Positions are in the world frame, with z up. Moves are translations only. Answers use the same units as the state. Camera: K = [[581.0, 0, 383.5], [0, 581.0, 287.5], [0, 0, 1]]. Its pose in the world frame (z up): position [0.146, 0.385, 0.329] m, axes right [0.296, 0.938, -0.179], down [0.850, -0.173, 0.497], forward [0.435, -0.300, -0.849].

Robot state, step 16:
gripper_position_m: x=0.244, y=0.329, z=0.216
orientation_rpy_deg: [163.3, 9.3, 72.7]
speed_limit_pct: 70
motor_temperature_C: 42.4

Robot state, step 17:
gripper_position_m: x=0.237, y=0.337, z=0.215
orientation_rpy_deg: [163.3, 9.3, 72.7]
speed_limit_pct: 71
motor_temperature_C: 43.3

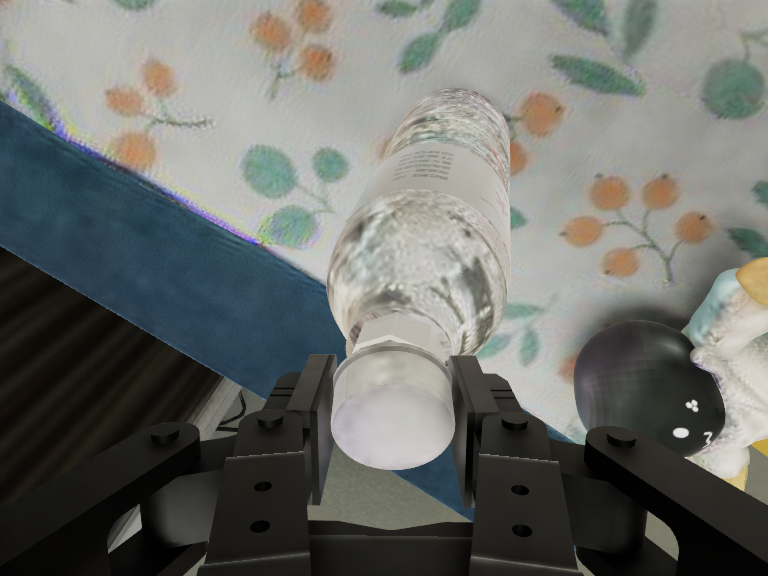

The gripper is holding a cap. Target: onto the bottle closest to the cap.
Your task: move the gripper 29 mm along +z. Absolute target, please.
x=0.237, y=0.337, z=0.244
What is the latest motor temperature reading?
43.3 C
